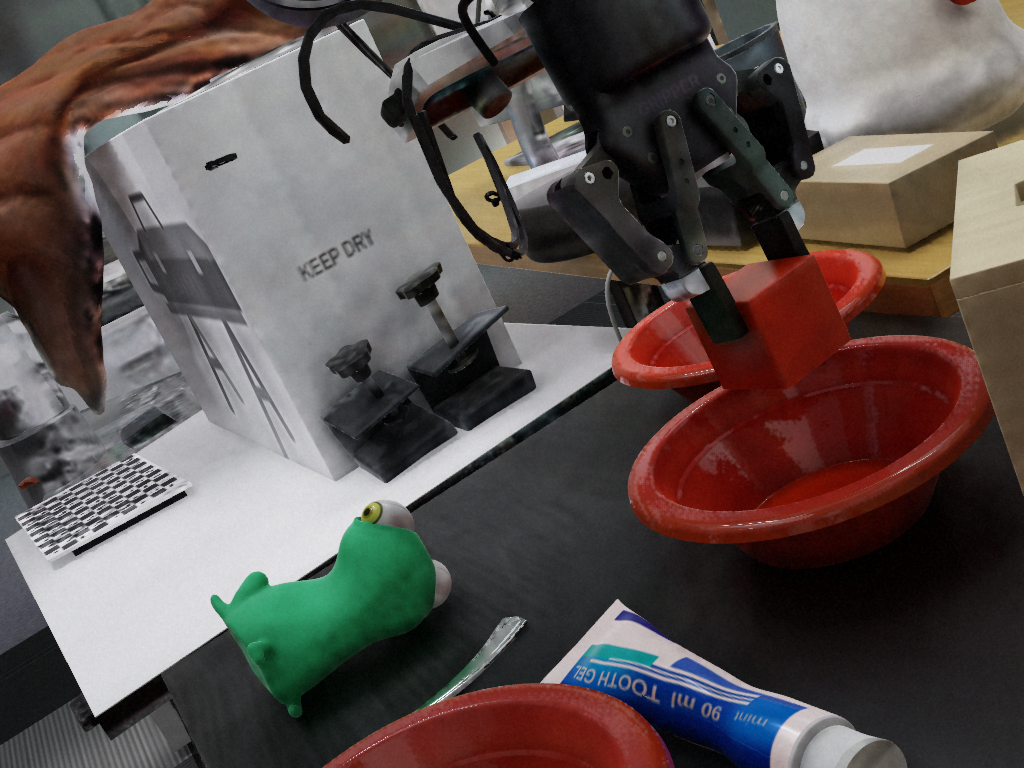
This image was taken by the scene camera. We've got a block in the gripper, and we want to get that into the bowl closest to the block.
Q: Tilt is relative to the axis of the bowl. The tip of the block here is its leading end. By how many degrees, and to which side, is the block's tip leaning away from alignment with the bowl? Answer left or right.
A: 3 degrees, right
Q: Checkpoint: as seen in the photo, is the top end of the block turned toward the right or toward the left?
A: left
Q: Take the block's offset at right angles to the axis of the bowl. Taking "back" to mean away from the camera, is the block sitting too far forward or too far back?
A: too far back
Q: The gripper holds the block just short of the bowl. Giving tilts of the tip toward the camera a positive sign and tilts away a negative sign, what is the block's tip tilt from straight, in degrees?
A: +3°
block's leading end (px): [786, 365]
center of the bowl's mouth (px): [800, 422]
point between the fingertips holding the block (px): [769, 316]
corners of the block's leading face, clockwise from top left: [722, 390], [784, 343], [852, 339], [788, 390]
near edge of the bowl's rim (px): [827, 493]
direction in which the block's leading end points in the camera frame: [0.45, 0.86, 0.24]
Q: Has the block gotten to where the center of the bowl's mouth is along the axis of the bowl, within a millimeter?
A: no
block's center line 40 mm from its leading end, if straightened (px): [757, 291]
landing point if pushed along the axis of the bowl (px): [801, 404]
